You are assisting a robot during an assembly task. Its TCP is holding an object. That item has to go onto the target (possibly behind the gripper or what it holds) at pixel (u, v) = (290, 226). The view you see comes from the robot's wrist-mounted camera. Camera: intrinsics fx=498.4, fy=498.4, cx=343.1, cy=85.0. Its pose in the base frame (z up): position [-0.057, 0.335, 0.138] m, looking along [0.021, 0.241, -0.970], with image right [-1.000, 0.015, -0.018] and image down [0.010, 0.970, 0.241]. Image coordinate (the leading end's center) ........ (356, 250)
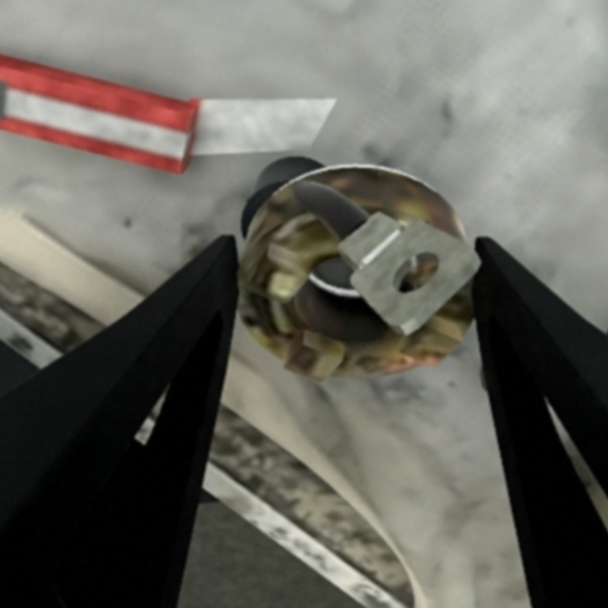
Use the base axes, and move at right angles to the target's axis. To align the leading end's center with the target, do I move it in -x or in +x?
+x
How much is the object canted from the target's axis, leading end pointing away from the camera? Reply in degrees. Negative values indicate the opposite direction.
-13
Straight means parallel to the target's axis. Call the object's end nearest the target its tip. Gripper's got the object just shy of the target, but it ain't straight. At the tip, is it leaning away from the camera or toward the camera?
Toward
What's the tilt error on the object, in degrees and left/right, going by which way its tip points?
2° left
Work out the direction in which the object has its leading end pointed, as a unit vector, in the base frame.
[0.00, -0.22, -0.97]
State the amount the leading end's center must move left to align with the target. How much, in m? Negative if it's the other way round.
+0.0174
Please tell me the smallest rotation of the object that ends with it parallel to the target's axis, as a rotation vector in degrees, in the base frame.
[13, 0, 0]
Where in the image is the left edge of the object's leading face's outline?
(250, 241)
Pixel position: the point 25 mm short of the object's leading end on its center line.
(356, 342)
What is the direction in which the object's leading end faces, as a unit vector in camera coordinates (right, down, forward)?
[0.01, -0.45, 0.89]
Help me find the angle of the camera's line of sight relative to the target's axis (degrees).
30 degrees
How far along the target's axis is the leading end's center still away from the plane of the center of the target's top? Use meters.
0.0083 m
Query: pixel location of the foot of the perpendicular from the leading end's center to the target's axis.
(285, 243)
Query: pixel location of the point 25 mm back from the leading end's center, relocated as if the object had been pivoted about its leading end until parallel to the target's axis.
(356, 321)
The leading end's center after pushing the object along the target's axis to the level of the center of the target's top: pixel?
(355, 232)
